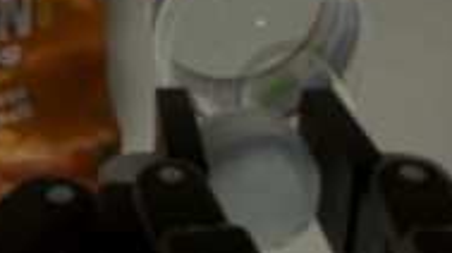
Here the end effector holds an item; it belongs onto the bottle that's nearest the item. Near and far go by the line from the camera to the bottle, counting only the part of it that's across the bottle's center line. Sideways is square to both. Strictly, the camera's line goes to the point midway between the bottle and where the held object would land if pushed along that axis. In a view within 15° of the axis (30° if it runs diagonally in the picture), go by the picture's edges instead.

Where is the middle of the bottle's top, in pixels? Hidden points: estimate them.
[290, 94]
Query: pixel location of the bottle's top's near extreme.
[269, 47]
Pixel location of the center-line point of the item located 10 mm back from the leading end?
[251, 187]
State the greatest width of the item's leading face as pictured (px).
130
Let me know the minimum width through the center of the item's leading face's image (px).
115
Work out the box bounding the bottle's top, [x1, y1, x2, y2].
[234, 42, 346, 144]
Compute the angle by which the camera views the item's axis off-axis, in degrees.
28
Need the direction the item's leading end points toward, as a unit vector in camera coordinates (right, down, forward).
[-0.05, -0.29, 0.95]
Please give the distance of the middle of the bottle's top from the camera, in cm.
20.6 cm
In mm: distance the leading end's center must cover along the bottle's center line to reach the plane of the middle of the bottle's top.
34.7 mm
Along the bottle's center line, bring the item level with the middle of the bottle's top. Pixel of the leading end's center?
[215, 96]
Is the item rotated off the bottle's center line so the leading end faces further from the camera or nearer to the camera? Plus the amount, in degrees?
5 degrees further
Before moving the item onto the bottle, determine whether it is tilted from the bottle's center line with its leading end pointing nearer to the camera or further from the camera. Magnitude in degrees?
5 degrees further
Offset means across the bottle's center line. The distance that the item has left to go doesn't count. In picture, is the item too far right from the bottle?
No
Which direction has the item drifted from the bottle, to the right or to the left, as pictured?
It has drifted to the left.
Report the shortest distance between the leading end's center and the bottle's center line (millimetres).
19.8
